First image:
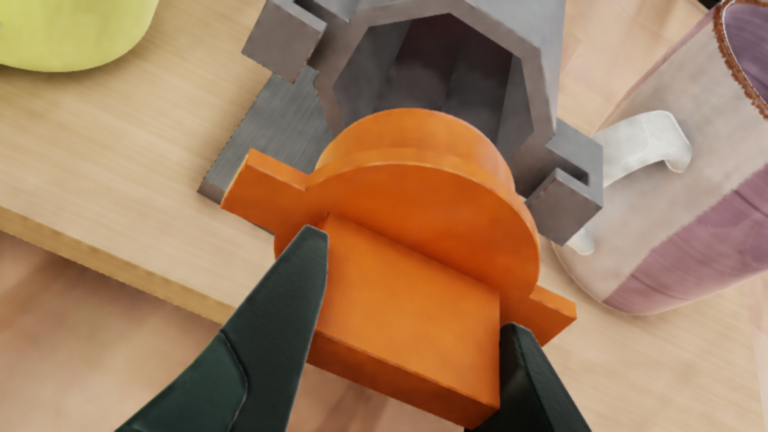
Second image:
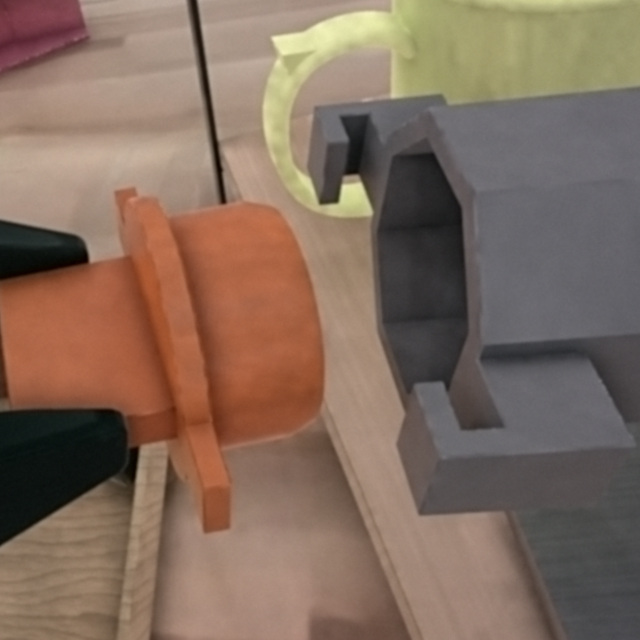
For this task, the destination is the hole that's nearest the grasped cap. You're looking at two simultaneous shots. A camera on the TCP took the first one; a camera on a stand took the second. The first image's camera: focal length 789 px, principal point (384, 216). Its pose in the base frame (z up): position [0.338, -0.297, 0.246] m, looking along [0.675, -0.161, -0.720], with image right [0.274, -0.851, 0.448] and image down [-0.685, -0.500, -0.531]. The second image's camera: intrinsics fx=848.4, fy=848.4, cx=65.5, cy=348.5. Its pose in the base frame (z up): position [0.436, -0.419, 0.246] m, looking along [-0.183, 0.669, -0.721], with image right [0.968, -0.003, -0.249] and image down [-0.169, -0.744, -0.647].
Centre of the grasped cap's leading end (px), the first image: (414, 183)
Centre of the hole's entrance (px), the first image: (431, 109)
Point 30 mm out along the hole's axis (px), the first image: (404, 192)
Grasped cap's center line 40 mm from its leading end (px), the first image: (395, 349)
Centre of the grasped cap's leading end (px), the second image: (286, 314)
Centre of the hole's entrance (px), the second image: (416, 275)
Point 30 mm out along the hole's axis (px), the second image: (224, 290)
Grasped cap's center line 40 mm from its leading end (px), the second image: (43, 362)
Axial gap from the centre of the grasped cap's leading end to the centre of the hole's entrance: 20.3 mm
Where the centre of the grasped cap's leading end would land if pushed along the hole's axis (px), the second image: (415, 304)
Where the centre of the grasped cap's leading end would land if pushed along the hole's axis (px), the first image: (431, 128)

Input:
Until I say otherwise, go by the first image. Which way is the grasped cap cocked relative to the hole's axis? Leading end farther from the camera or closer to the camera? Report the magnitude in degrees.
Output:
Closer, 4 degrees

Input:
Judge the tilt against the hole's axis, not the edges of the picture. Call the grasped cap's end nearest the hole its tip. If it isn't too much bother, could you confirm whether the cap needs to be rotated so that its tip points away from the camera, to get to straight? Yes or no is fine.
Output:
Yes

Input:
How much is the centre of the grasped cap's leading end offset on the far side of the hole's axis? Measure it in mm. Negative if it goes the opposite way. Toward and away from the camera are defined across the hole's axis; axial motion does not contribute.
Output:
4.7

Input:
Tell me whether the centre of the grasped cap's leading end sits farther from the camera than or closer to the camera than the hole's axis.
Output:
Farther

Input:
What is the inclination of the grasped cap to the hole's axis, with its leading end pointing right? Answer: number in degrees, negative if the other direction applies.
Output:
-7

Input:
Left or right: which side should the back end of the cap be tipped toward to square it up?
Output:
Left

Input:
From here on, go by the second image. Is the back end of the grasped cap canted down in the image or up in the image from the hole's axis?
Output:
Down

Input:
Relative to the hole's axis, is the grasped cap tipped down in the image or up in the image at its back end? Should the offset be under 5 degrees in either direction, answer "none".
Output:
Down

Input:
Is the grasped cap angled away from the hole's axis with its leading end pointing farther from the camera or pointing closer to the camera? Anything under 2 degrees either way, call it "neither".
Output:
Farther

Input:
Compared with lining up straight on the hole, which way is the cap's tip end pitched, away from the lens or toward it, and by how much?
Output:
Away from the lens, 5°
